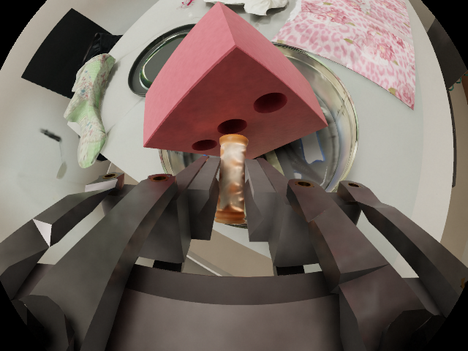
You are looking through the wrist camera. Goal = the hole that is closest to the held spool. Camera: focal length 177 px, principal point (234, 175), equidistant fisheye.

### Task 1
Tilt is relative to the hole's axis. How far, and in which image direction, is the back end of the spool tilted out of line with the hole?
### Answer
13° to the left

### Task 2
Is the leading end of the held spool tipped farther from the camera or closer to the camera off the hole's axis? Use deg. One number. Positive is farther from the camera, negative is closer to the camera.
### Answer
-3

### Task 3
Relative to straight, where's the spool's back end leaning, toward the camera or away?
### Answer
It's leaning away from the camera.

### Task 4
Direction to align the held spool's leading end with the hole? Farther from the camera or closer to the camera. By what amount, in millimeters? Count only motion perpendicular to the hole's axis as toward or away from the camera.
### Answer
closer, 6 mm

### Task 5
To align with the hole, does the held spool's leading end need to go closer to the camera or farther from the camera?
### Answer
closer
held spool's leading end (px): (233, 139)
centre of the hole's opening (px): (232, 127)
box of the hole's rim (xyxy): [217, 118, 247, 134]
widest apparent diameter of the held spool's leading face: 29 px
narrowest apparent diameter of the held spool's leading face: 10 px
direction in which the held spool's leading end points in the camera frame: [0.05, -0.99, 0.15]
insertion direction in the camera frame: [-0.18, -0.96, 0.21]
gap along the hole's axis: 6 mm
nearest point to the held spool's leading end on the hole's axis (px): (233, 135)
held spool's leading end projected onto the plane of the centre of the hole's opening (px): (232, 131)
